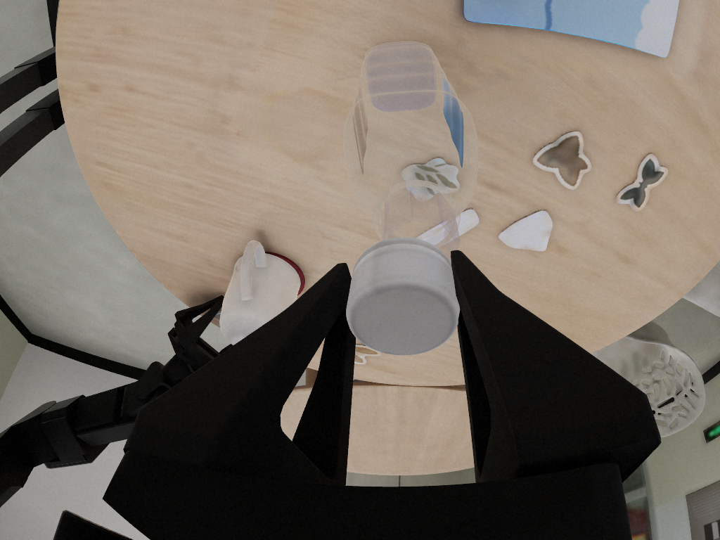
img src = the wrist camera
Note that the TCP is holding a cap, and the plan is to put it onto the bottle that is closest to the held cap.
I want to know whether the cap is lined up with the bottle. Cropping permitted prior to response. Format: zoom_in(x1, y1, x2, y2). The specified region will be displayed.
zoom_in(310, 200, 480, 370)
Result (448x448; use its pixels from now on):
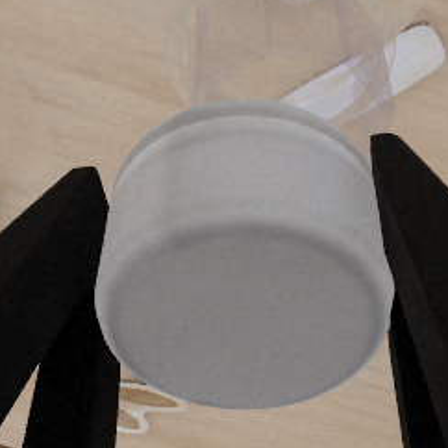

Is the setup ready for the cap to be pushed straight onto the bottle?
Not yet. Swing the cap's back end 7° away from the camera, pivoting on its leading end. Move the cap 5.8 mm right and 3.8 mm toward the camera. Then slide it straight on.

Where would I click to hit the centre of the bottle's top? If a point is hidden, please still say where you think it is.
(289, 130)

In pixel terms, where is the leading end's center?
(245, 197)

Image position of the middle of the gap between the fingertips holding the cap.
(239, 192)

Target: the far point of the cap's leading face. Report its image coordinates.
(250, 286)

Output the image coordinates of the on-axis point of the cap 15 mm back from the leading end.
(245, 284)

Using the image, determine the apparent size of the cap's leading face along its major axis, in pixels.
254

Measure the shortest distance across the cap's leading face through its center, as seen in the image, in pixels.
194

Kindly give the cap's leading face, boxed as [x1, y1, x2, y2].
[118, 91, 371, 286]

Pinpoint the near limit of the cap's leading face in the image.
(238, 91)

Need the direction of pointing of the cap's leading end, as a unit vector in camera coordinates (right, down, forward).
[0.09, -0.64, 0.76]

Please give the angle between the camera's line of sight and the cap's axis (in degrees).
40

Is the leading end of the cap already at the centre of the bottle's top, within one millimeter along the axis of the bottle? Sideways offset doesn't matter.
no

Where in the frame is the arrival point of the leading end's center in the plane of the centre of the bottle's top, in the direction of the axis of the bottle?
(244, 153)

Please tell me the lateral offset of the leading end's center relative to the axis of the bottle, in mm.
6.9
